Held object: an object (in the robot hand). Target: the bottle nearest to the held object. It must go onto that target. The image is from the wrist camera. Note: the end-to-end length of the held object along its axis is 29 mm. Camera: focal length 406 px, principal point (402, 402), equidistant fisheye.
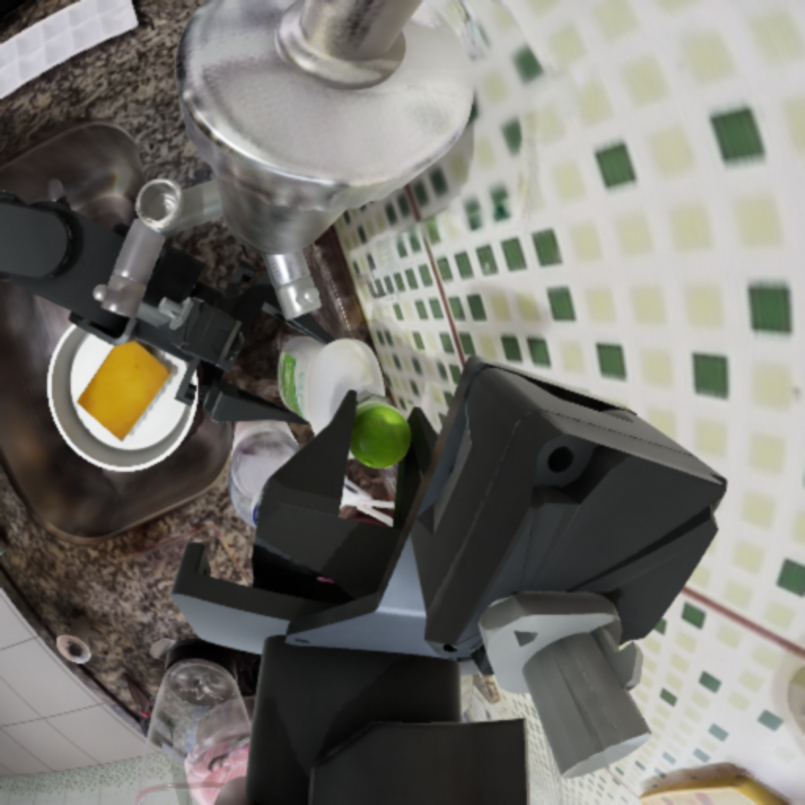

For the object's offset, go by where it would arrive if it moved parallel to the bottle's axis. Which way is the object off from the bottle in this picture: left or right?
left
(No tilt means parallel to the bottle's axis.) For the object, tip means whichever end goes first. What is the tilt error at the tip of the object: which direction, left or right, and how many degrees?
Right, 11.8°
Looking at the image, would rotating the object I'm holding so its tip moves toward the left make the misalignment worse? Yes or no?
No
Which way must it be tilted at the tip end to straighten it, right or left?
left
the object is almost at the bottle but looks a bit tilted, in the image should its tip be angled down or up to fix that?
its tip should be angled up.
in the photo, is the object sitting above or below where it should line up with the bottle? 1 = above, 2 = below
2
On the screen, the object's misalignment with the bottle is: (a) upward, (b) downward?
(b) downward
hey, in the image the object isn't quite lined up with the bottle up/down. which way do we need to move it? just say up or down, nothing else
up
